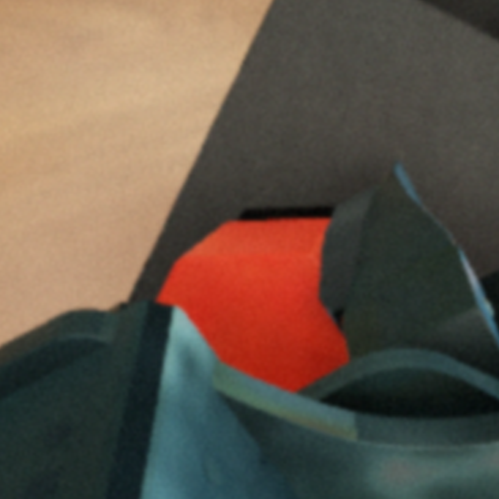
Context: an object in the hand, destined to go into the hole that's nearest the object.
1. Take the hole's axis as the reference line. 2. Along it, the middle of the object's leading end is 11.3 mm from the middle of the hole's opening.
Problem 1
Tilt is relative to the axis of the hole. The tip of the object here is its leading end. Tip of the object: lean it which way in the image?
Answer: Right
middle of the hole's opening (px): (302,298)
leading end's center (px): (288,314)
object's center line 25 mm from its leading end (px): (258,367)
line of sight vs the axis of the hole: 16.4 degrees
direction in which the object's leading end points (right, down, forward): [0.11, -0.20, 0.97]
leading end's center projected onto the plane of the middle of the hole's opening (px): (302,299)
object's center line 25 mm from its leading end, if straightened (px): (248,358)
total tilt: 3.8 degrees
